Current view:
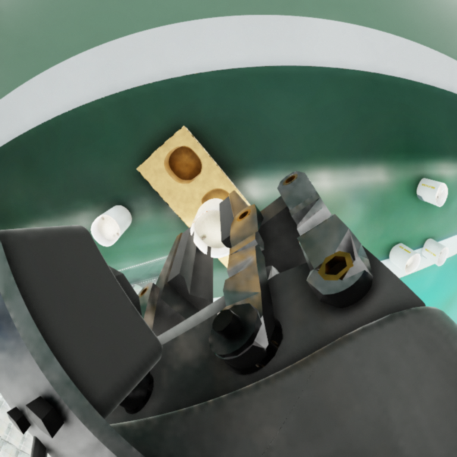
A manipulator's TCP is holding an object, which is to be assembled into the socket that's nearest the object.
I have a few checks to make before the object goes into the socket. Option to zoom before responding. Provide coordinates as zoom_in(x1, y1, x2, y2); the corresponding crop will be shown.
zoom_in(170, 150, 270, 250)
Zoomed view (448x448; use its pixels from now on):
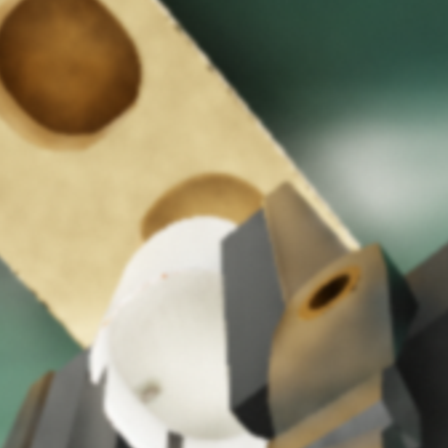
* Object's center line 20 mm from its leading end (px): (209, 345)
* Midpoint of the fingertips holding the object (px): (205, 352)
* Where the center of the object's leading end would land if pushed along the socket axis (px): (207, 258)
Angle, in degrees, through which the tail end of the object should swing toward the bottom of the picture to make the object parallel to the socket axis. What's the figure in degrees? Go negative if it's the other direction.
1
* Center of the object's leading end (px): (211, 306)
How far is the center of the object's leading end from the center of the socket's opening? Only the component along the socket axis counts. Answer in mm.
Unclear from nearly end-on: about 28 to 48 mm. A side view would help.
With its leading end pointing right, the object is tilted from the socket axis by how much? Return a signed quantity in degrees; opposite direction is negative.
3
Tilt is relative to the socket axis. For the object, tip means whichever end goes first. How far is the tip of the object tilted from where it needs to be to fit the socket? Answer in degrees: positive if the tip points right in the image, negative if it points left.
+3°
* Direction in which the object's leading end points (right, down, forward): [-0.03, -0.32, 0.95]
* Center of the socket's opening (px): (218, 255)
